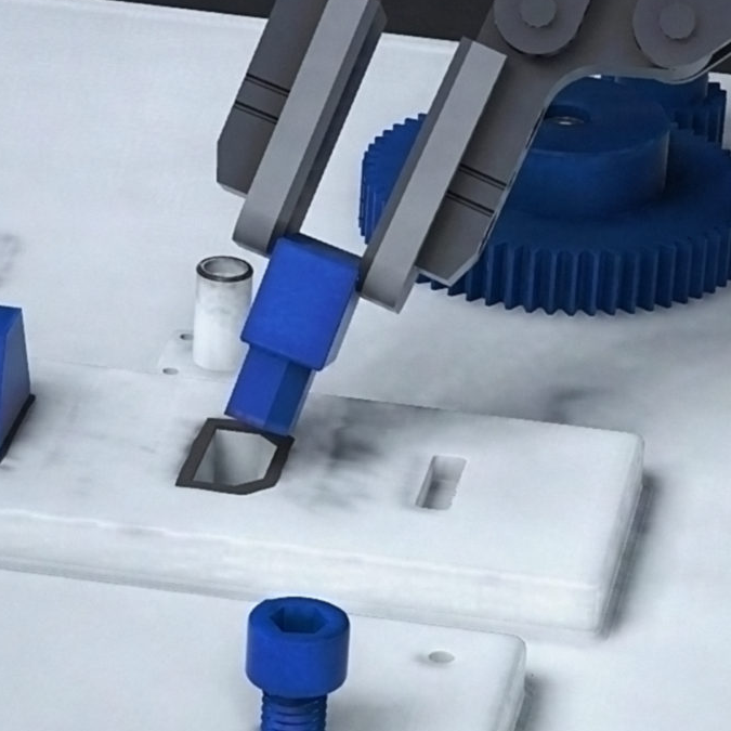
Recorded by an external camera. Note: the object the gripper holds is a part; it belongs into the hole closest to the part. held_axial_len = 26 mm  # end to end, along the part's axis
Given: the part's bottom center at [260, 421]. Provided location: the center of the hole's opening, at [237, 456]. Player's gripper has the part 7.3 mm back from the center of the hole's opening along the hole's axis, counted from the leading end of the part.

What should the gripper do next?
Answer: Tilt the part's top 18° left and 19° closer to the camera, pivoting on its bottom. Shift the part 3.0 mm left and 3.4 mm farther from the camera. Then slide it straight in.
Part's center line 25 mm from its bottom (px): [325, 253]
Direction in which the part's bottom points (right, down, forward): [-0.37, 0.92, 0.12]
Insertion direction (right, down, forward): [-0.07, 0.88, 0.46]
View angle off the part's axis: 84°
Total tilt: 26°
